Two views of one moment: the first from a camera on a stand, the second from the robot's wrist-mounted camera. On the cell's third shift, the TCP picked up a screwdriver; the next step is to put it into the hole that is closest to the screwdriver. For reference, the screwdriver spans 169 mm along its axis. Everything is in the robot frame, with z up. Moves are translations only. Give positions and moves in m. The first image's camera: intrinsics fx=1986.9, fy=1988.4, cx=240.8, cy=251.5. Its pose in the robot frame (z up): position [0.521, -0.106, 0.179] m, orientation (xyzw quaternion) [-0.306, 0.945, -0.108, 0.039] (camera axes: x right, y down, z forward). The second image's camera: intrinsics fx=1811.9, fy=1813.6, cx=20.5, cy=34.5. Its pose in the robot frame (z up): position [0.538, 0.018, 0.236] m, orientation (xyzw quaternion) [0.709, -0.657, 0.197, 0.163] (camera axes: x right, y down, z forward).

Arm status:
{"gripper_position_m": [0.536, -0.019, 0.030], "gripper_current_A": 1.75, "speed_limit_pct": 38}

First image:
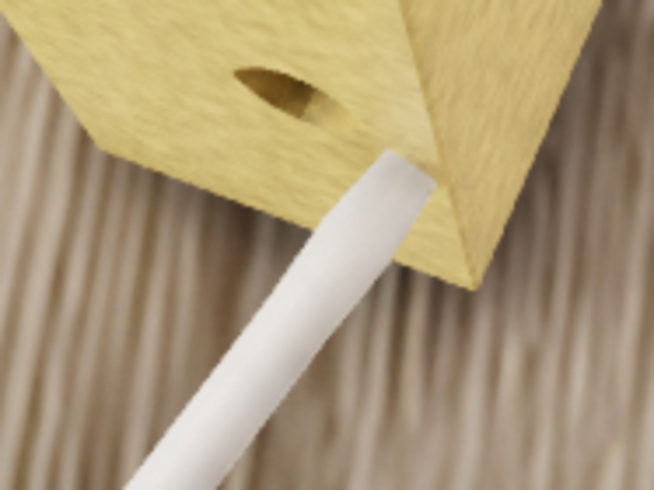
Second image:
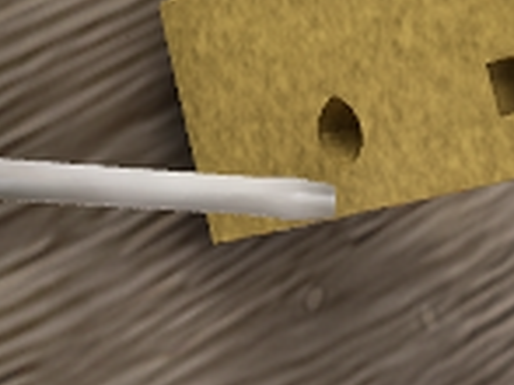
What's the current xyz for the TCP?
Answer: [0.536, -0.019, 0.030]
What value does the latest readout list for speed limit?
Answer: 38%
